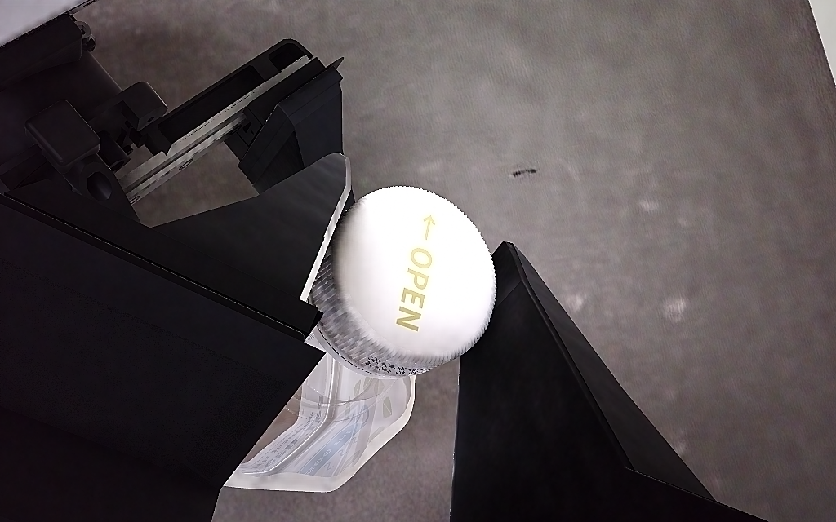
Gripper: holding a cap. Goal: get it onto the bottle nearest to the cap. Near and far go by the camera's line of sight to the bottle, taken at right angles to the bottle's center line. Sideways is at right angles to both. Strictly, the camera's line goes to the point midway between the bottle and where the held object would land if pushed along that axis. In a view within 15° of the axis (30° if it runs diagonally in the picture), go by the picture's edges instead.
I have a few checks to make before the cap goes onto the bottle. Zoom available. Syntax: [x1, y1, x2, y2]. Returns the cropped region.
[260, 150, 580, 470]
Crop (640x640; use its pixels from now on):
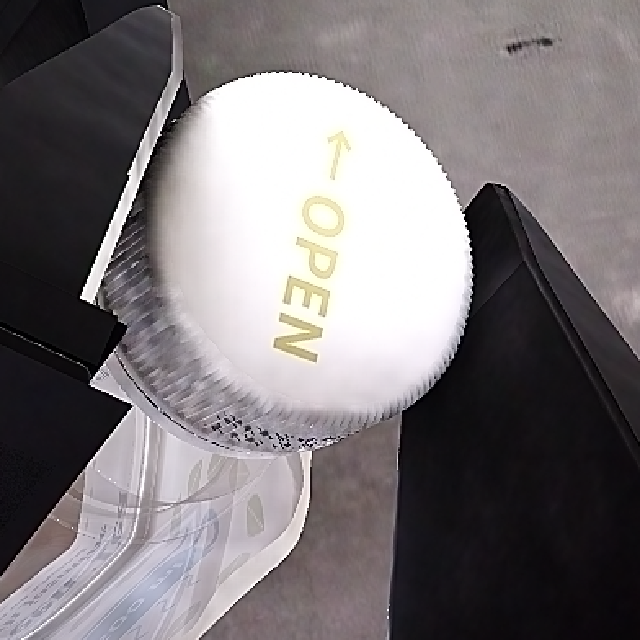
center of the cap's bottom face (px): [243, 290]
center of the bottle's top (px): [183, 364]
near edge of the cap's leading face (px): [97, 352]
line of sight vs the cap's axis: 29°
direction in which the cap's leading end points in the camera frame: [-0.46, 0.30, 0.84]
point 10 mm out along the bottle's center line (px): [220, 349]
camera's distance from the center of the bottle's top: 13.5 cm
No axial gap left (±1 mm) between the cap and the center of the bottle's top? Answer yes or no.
no
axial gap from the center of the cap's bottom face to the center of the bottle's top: 5.5 mm
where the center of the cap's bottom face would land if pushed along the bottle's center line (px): [222, 300]
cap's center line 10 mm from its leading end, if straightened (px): [285, 270]
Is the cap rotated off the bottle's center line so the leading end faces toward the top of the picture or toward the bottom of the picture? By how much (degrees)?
down, 3°
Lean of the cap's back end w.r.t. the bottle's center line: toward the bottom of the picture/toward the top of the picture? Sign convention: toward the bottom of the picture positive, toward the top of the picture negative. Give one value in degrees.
-3
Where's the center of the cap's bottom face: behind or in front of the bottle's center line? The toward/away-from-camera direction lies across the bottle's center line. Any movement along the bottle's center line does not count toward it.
behind
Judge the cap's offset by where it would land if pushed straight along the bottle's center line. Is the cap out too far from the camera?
Yes
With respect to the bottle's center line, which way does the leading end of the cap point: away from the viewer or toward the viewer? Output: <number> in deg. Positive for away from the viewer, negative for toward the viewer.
-7
